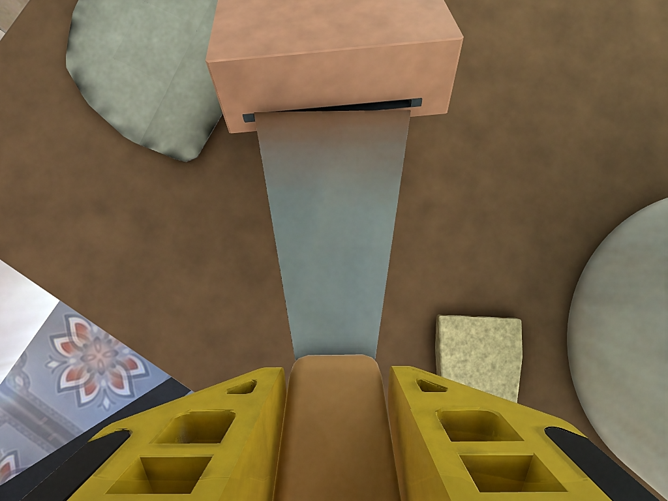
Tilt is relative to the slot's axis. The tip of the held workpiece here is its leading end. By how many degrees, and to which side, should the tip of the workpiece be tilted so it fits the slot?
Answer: 4° to the left
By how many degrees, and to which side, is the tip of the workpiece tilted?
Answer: 4° to the right
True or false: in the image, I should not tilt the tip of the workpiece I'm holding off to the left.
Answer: False
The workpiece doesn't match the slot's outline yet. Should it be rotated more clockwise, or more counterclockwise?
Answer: It should be rotated more counterclockwise.
